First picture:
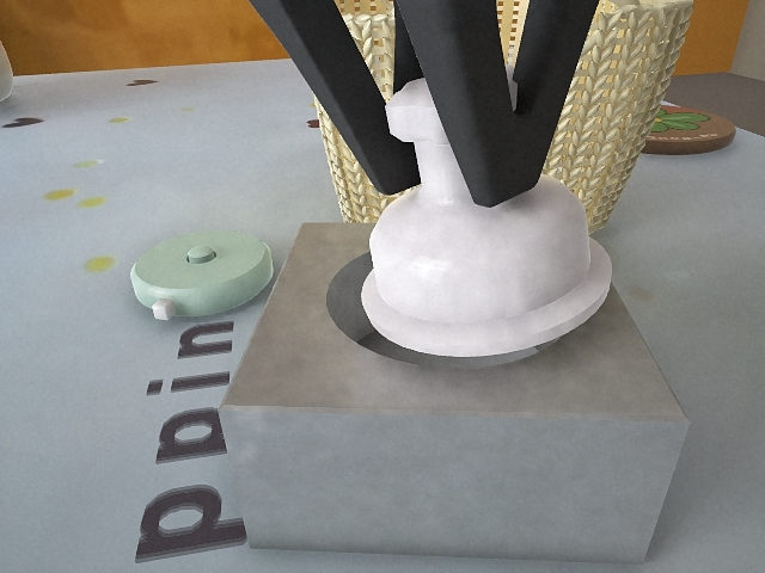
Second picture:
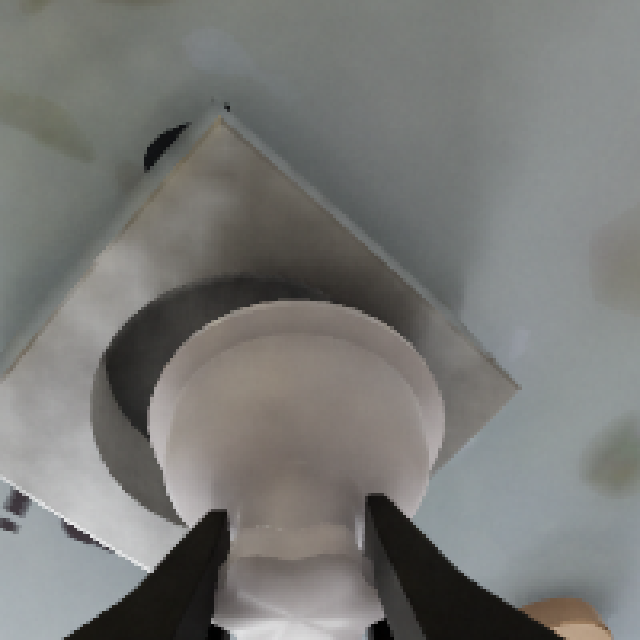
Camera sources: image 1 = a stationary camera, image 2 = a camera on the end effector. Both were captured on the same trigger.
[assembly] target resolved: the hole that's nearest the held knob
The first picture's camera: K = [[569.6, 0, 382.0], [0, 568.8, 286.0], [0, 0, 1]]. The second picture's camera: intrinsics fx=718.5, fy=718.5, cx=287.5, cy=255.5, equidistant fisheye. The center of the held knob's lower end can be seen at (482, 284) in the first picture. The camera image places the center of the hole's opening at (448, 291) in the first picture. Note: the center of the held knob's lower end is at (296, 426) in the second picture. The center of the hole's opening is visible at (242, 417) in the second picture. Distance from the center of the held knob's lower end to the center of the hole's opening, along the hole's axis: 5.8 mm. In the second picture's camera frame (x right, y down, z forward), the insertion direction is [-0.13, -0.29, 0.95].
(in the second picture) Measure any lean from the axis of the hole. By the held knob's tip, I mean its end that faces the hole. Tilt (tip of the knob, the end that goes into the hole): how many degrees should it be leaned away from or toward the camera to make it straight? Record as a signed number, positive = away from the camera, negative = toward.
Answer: 5.6°
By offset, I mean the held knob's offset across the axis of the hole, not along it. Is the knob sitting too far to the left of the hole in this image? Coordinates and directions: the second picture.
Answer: No
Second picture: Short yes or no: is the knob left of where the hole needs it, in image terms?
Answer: No
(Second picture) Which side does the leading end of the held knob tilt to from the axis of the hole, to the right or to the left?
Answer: Right
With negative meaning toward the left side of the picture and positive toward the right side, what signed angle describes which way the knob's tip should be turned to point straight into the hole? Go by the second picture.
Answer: -9.0°
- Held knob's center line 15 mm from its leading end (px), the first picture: (473, 221)
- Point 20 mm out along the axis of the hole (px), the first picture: (451, 212)
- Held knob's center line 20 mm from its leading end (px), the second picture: (296, 502)
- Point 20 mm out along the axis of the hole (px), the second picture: (251, 477)
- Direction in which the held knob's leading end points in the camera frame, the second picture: [0.01, -0.41, 0.91]
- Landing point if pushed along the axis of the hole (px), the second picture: (292, 410)
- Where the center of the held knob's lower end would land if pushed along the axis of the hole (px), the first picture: (480, 306)
